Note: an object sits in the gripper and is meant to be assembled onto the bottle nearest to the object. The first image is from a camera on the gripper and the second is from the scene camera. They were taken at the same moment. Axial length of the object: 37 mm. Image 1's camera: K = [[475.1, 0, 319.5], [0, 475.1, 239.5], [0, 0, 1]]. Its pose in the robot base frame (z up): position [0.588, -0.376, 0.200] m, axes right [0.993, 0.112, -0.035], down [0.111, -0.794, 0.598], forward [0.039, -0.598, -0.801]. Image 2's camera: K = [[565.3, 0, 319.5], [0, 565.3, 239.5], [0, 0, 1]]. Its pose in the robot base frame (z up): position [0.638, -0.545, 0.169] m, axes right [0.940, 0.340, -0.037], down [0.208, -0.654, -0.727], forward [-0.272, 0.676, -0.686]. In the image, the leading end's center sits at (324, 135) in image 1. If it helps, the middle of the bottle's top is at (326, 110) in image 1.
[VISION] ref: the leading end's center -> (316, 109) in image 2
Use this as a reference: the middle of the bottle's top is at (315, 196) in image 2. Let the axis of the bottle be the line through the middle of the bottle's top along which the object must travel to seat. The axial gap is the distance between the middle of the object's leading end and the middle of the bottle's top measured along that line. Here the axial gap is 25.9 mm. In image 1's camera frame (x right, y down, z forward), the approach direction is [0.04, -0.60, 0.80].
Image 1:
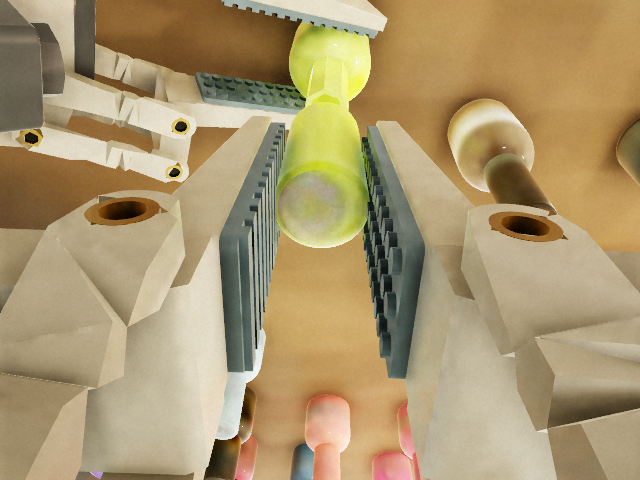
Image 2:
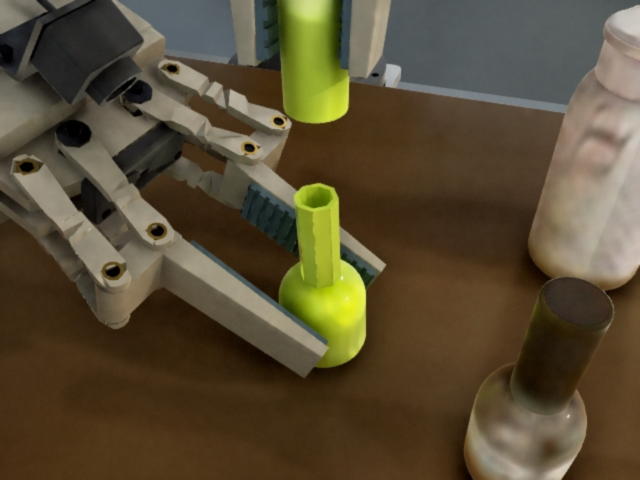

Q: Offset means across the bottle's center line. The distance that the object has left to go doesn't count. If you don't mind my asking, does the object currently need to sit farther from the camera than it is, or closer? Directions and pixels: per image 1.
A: farther
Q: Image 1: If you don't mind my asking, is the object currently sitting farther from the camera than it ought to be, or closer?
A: closer
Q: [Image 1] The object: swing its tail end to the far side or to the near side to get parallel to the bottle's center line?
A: far side
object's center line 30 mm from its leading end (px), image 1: (321, 192)
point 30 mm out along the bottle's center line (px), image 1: (323, 158)
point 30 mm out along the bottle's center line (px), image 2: (310, 103)
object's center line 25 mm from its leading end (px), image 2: (314, 10)
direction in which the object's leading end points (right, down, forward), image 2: [0.01, 0.77, 0.64]
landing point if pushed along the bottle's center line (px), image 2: (319, 188)
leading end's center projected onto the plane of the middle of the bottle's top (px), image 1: (326, 97)
